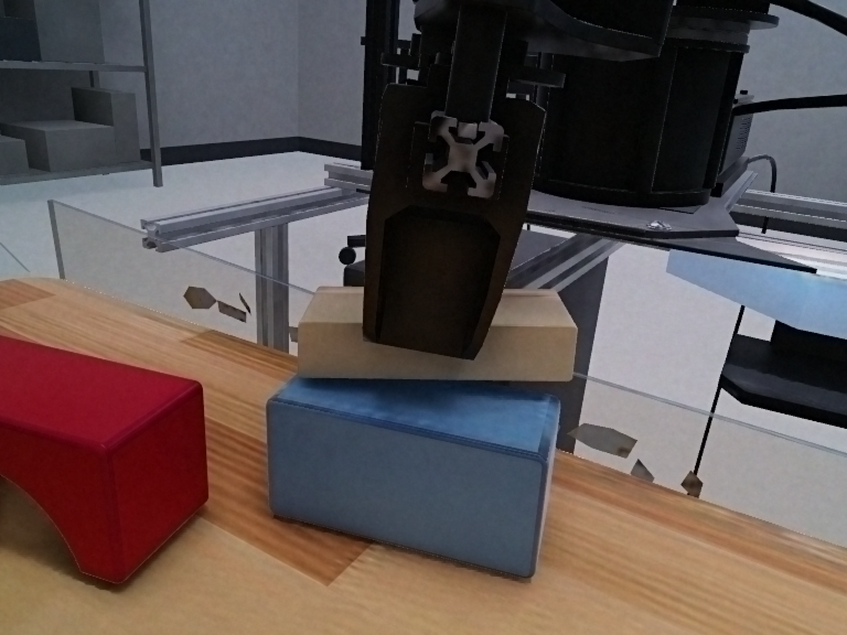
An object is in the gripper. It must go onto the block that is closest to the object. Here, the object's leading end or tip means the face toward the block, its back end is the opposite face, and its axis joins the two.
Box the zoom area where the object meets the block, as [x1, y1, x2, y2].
[110, 100, 620, 610]
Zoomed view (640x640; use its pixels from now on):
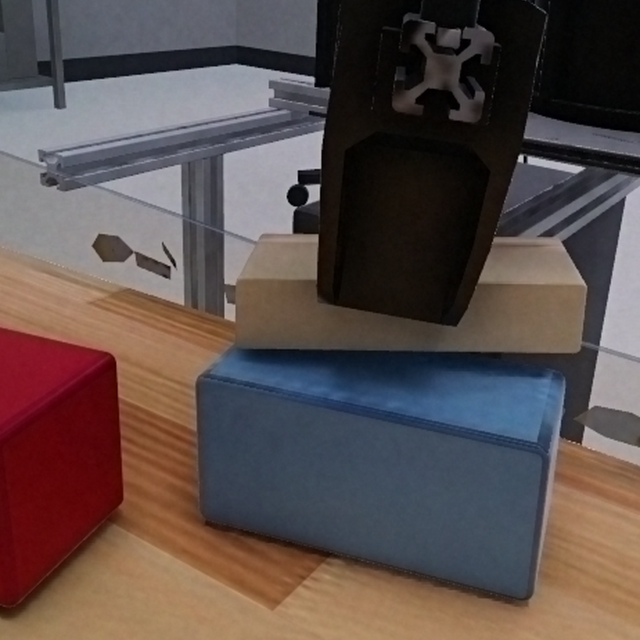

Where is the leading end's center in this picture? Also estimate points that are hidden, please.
(407, 322)

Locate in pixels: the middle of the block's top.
(386, 371)

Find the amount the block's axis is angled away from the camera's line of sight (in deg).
62 deg

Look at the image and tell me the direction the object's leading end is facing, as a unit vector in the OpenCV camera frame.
[-0.01, 0.94, 0.35]

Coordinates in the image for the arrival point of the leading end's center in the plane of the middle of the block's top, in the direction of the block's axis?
(405, 339)

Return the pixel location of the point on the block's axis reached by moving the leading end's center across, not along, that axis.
(388, 353)

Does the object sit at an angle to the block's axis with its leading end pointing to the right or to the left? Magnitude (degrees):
right, 3 deg

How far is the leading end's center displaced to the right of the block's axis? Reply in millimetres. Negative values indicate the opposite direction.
3

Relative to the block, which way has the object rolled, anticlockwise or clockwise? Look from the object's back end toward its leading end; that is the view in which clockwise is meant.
anticlockwise

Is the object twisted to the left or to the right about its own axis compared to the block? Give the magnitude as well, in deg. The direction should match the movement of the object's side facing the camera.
right, 16 deg

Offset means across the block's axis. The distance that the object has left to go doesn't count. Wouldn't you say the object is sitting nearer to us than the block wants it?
No

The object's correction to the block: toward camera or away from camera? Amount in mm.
Toward camera, 13 mm.

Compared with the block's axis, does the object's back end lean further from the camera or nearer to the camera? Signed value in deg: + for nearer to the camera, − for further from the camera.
-1
